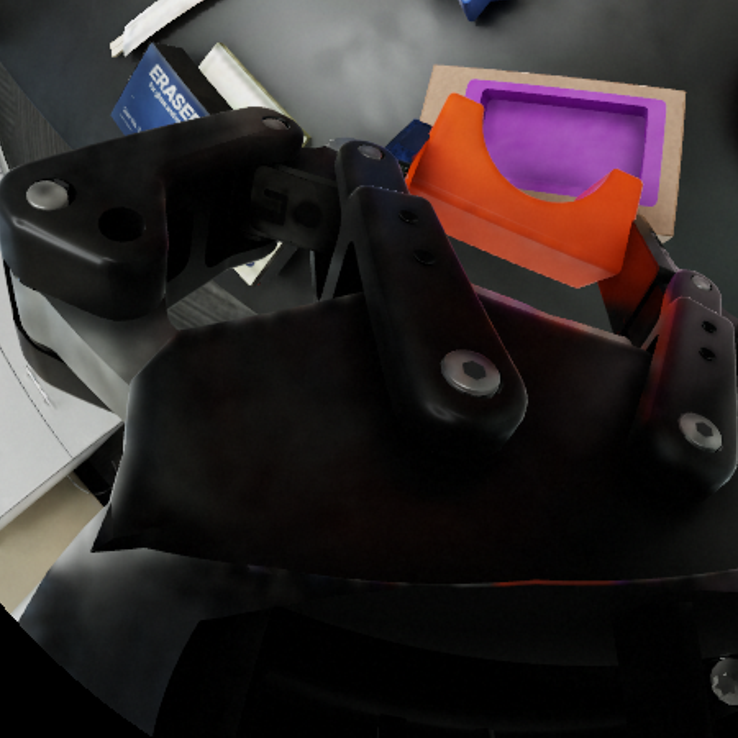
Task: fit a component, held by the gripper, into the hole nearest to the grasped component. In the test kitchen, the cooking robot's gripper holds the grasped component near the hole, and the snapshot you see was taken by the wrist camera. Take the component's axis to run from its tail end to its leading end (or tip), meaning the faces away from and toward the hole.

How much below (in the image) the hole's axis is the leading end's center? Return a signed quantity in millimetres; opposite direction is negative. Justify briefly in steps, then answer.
Leading end at (506, 212), hole at (557, 139)
Gap along the axis ≈ 26.1 mm
Pushed straight in, it lands at (518, 223)
Its miss has a component of 83.7 px toward the bottom of the picture
Scale that way ≈ 2.63 px/mm
Offset = 83.7 / 2.63 = 31.8 mm
Answer: 31.8

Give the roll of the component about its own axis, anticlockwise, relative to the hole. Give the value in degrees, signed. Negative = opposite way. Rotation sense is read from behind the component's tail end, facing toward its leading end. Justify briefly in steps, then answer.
Across its leading end, its midline runs from (417, 172) to (590, 248)
Matched to the hole, that would run from (412, 187) to (593, 234)
So it's rolled about 10° clockwise
Answer: -10

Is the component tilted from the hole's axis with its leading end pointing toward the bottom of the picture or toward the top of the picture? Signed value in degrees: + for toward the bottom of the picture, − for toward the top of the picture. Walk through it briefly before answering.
Leading end at (506, 212)
20 mm back along its center line: (525, 192)
If it were straight, that would be at (493, 200)
The difference has a component of 9.3 px toward the top of the picture
At about 3.57 px/mm, that's 9.3 / 3.57 = 2.6 mm
Its tail end leans asin(2.6 / 20) = 7° that way, so its leading end points toward the bottom of the picture
Answer: 7

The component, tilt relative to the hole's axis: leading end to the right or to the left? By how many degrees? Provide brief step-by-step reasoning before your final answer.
Leading end at (506, 212)
20 mm back along its center line: (525, 192)
If it were straight, that would be at (493, 200)
The difference has a component of 31.1 px to the right
At about 3.59 px/mm, that's 31.1 / 3.59 = 8.7 mm
Its tail end leans asin(8.7 / 20) = 26° that way, so its leading end points to the left
Answer: left, 26°

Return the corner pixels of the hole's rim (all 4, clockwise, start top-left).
(483, 88), (648, 106), (639, 195), (465, 171)

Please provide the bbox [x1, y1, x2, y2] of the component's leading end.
[398, 134, 601, 290]

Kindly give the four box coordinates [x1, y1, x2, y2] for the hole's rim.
[465, 88, 648, 195]

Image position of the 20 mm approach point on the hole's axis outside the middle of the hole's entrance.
(553, 121)

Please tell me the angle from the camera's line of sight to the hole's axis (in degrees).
18°

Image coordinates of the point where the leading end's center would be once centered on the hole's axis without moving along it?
(551, 114)

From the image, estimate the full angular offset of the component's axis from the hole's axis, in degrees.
27°
